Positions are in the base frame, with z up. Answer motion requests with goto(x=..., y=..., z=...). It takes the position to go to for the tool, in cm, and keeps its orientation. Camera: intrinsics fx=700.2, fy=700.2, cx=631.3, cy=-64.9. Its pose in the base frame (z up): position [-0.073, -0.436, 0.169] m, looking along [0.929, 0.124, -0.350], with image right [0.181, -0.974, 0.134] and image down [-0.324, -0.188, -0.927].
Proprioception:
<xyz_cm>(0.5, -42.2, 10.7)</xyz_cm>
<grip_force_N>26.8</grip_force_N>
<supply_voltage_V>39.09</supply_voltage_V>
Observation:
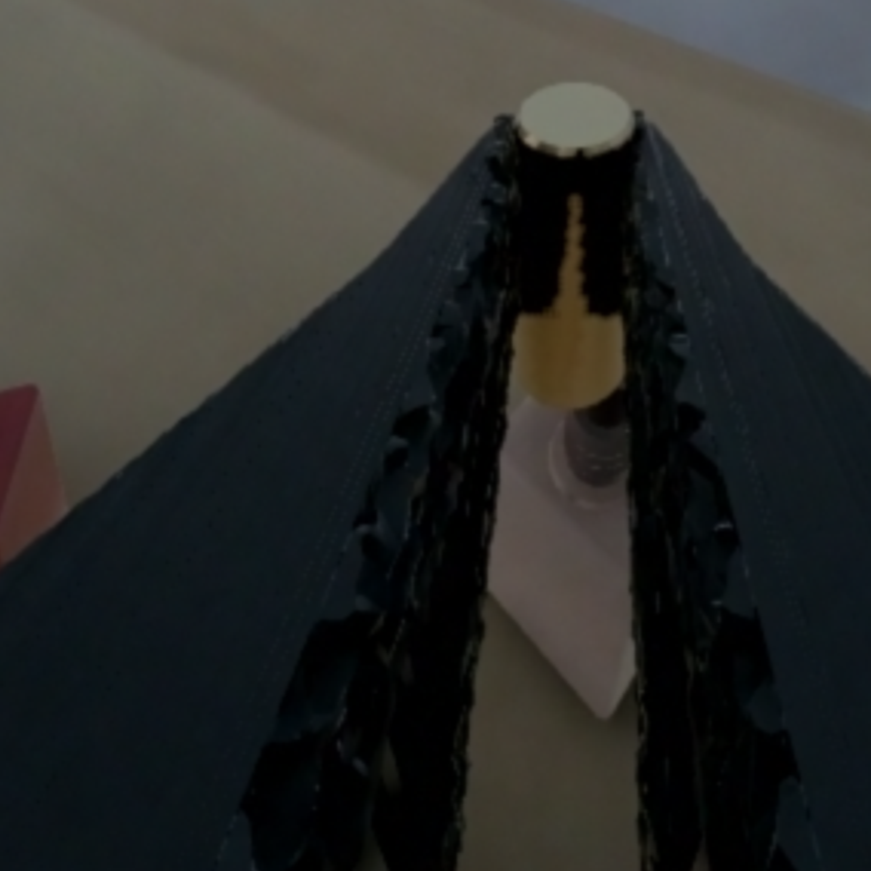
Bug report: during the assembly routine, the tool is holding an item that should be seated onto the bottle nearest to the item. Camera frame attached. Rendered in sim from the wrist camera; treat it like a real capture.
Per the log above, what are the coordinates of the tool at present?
(0.5, -42.2, 10.7)
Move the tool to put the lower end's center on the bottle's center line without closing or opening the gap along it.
goto(x=0.6, y=-42.8, z=10.7)
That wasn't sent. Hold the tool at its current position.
goto(x=0.5, y=-42.2, z=10.7)
